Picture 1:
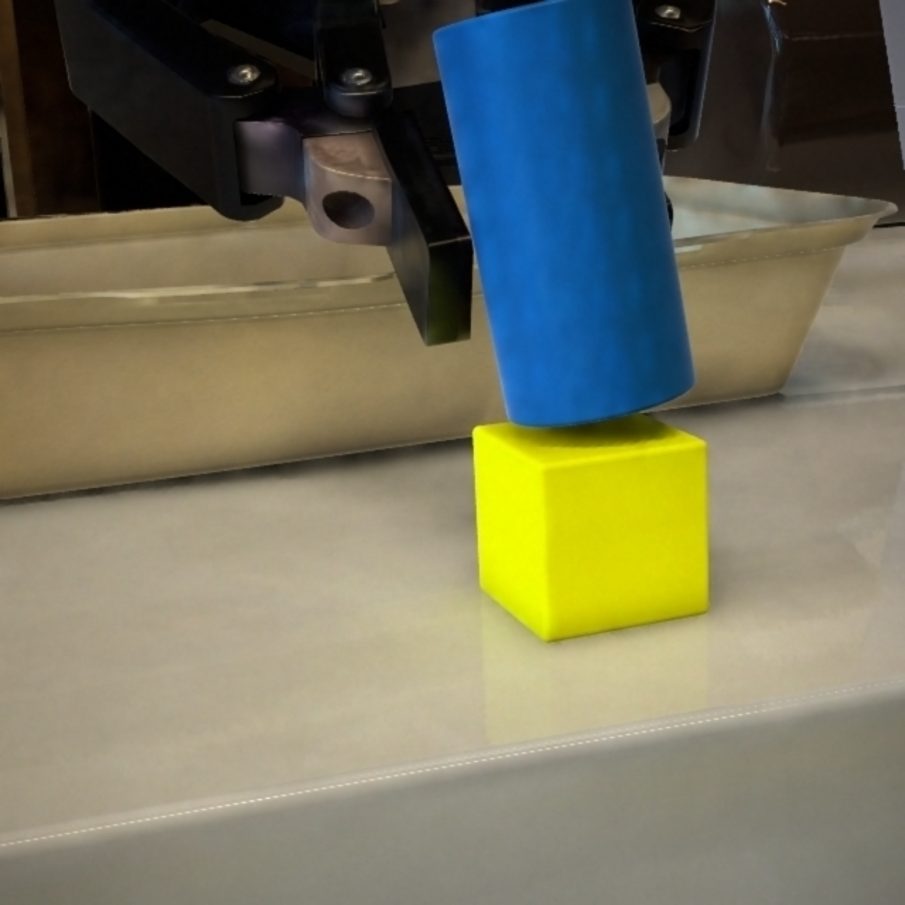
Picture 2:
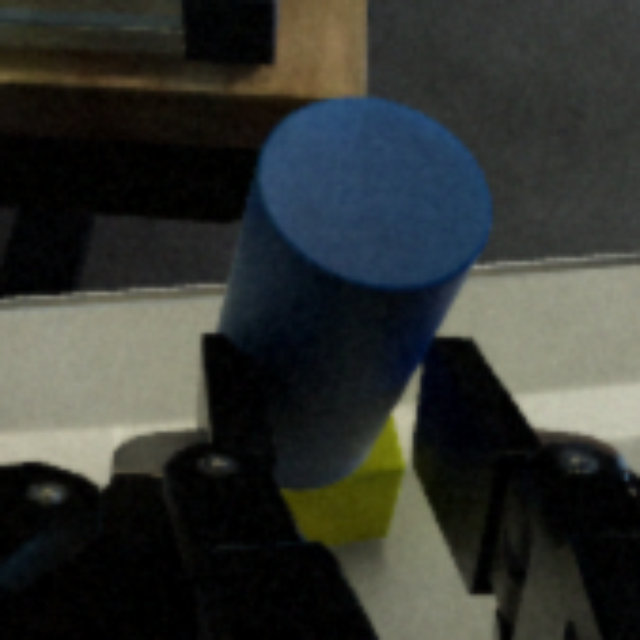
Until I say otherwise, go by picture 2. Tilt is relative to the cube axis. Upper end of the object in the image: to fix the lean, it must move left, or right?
left
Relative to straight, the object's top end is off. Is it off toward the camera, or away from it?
toward
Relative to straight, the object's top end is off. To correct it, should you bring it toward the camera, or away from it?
away
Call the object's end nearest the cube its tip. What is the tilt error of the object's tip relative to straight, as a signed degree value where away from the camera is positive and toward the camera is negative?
+4°
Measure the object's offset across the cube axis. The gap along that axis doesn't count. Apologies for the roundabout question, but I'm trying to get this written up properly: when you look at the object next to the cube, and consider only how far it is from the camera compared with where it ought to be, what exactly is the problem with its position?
It's too close to the camera
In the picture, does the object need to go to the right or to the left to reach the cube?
It needs to go to the right.
